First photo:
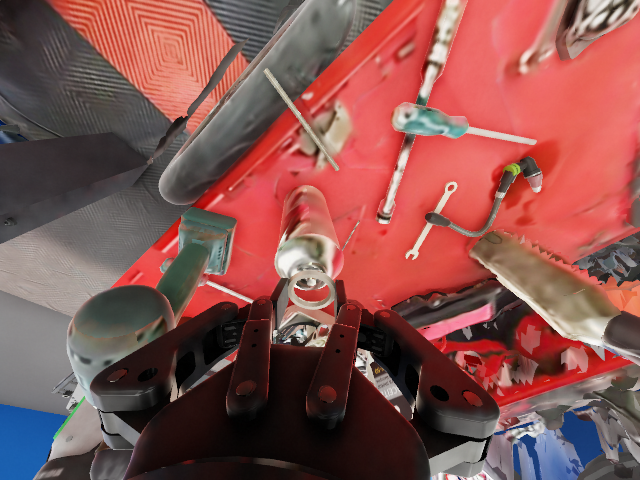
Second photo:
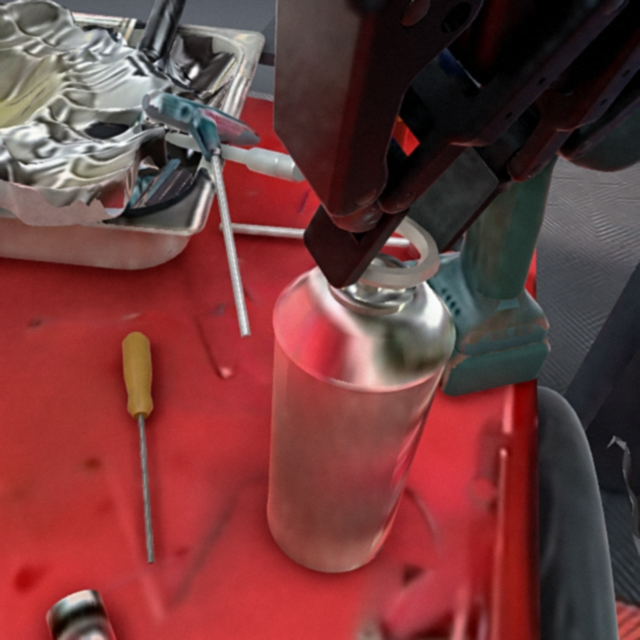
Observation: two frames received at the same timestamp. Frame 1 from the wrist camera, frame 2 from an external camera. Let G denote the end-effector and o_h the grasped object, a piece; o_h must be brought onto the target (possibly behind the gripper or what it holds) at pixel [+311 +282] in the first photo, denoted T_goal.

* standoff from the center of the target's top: 5.8 mm
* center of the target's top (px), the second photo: [374, 265]
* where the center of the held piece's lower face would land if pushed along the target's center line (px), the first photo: [311, 283]
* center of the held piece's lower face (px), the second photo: [375, 251]
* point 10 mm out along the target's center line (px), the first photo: [312, 291]
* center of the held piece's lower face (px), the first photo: [311, 288]
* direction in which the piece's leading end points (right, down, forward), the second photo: [-0.22, 0.73, 0.65]
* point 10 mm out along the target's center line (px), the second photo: [378, 241]

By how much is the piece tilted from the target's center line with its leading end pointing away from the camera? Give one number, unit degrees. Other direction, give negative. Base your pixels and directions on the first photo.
+3
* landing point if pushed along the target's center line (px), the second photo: [373, 264]

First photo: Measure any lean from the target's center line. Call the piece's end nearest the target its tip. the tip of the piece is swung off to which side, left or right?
right

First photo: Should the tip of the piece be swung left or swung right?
It should be swung left.

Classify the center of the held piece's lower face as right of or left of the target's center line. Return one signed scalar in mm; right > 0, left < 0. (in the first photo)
0.0
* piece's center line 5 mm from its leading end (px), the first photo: [311, 292]

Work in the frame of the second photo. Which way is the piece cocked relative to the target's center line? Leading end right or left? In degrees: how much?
7° left

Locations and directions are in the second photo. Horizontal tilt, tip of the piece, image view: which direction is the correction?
Right
